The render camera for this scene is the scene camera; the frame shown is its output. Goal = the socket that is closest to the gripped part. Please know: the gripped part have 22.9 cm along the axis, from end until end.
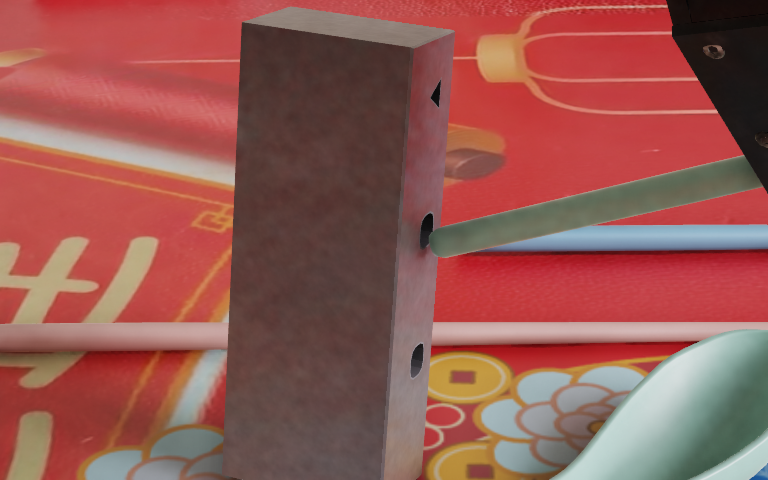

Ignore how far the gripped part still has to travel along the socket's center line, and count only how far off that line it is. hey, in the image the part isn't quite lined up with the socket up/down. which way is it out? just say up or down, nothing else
down
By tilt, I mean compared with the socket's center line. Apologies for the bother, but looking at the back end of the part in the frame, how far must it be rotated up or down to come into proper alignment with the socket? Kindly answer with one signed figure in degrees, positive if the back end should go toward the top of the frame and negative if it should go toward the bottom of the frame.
-17°
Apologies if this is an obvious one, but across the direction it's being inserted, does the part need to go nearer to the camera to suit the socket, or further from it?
further
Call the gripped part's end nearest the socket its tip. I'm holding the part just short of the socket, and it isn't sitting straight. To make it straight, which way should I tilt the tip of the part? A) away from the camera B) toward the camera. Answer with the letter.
B
